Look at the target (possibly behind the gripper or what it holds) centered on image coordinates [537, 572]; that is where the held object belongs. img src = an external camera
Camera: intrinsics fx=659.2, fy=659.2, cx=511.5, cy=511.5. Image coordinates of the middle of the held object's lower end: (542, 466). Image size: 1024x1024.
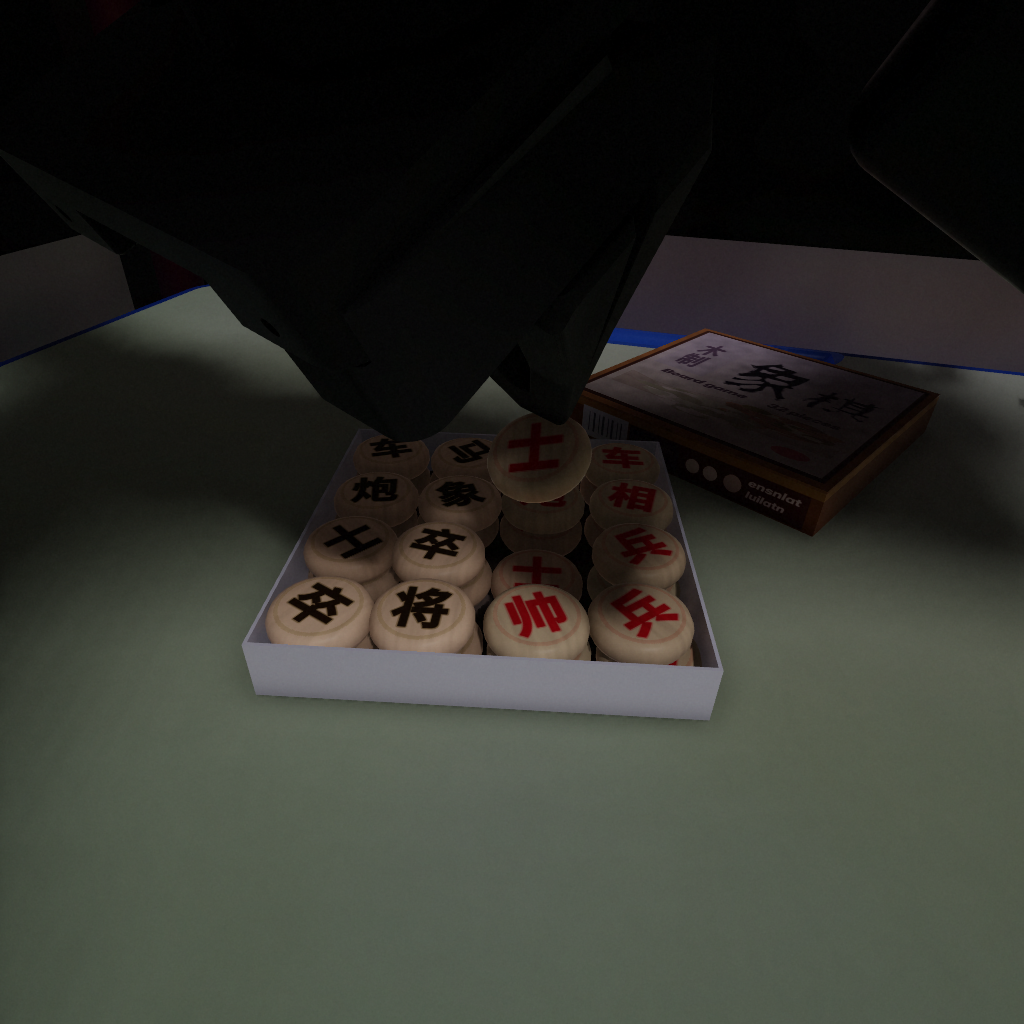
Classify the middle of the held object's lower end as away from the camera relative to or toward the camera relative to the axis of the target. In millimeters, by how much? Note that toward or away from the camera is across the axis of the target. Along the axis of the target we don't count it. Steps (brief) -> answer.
Bottom at (542, 466), target at (537, 572)
Gap along the axis ≈ 35.3 mm
Pushed straight on, it lands at (536, 572)
Its miss has a component of 0.5 px away from the camera
Scale that way ≈ 2.2 px/mm
Offset = 0.5 / 2.2 = 0.2 mm
Final answer: Away, 0.2 mm

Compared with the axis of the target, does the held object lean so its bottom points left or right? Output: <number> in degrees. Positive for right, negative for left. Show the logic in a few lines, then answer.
Bottom at (542, 466)
10 mm back along its center line: (533, 441)
If it were straight, that would be at (544, 431)
The difference has a component of 10.2 px left
At about 4.03 px/mm, that's 10.2 / 4.03 = 2.5 mm
Its top leans asin(2.5 / 10) = 14° that way, so its bottom points right
Final answer: 14

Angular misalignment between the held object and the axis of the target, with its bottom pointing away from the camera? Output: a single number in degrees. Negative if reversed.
22
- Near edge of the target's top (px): (535, 602)
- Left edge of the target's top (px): (494, 570)
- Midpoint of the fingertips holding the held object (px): (545, 410)
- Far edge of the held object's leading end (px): (539, 429)
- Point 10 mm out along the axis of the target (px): (538, 545)
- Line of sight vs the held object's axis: 41°
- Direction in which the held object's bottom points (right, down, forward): [0.26, 0.56, 0.79]
